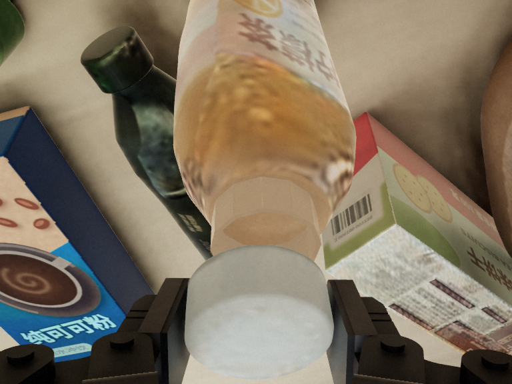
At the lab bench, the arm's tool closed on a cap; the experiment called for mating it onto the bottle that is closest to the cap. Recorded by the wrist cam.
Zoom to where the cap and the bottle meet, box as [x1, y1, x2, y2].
[100, 130, 330, 360]
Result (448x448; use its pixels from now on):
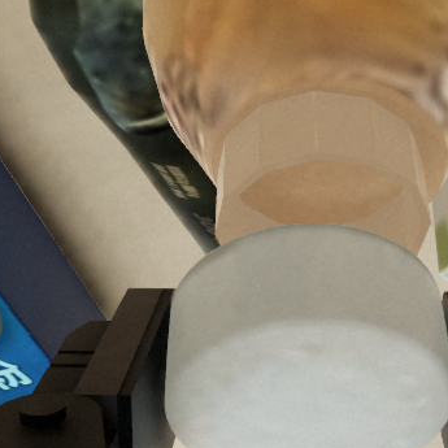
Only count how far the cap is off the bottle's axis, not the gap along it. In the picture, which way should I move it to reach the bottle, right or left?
right
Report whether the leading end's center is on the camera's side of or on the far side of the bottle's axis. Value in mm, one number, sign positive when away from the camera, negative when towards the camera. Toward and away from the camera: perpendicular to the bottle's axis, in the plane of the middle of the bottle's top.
0.3
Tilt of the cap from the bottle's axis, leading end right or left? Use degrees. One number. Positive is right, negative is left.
-2
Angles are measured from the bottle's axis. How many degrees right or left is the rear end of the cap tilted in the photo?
2° right.
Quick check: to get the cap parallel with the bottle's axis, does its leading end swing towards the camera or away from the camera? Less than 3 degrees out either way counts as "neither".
neither
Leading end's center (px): (305, 312)
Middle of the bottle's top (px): (323, 229)
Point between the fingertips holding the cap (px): (309, 368)
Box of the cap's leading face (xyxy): [170, 220, 440, 390]
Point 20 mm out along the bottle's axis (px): (327, 337)
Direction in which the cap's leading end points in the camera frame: [-0.05, -0.66, 0.75]
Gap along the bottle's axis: 15.3 mm
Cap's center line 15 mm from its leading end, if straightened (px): (307, 403)
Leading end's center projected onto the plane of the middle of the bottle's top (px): (303, 231)
